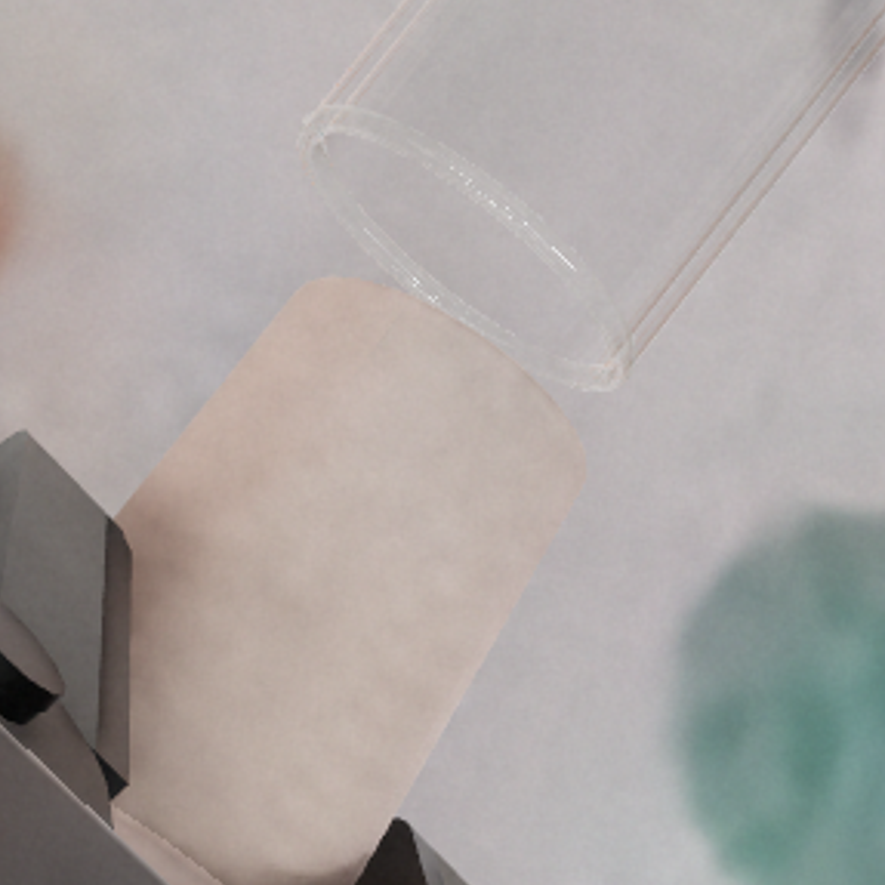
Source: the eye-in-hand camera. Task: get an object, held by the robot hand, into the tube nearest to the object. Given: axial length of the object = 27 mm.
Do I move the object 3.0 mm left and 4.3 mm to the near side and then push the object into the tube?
No. That move goes the wrong way. Tilt the object's rear end 4 degrees left and 6 degrees to the far side, pivoting on its leading end. Shift the object 3.0 mm left and 4.3 mm to the far side. Then push it straight in.
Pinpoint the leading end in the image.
(444, 382)
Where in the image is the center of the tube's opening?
(457, 261)
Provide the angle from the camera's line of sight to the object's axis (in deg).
70 degrees
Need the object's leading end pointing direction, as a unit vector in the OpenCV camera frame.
[0.56, -0.81, 0.16]
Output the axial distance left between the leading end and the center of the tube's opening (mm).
6.1 mm
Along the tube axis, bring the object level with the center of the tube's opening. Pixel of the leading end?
(524, 280)
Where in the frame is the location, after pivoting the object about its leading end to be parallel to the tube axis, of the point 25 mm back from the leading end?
(109, 807)
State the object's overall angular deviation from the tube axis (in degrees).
7 degrees
